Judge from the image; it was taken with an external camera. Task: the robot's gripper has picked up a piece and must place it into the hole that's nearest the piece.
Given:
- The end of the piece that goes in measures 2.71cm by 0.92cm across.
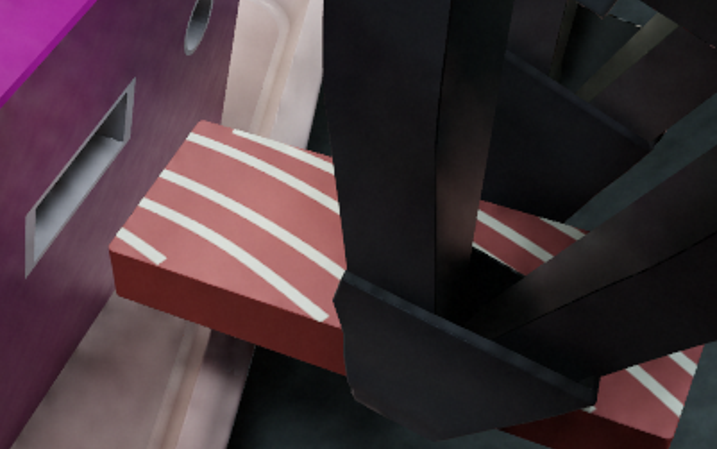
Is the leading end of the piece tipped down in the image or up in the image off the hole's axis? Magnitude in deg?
2° down
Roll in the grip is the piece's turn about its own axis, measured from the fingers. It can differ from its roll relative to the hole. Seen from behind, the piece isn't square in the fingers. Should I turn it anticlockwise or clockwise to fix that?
clockwise
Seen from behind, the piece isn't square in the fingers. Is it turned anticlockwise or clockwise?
anticlockwise
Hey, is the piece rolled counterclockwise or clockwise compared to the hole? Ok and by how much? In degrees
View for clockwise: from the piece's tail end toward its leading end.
5° counterclockwise
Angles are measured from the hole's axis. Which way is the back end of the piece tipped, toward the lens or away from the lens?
Toward the lens
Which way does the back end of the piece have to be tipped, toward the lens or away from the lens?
Away from the lens
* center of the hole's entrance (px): (82, 173)
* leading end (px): (157, 204)
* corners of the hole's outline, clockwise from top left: (127, 90), (123, 142), (34, 262), (35, 209)
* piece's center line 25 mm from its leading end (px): (324, 257)
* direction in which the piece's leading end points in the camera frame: [-0.90, -0.29, 0.33]
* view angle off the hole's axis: 72°
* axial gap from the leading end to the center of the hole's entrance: 11.4 mm
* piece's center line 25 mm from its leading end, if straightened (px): (327, 267)
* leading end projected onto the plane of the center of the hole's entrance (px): (82, 176)
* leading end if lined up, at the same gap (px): (157, 201)
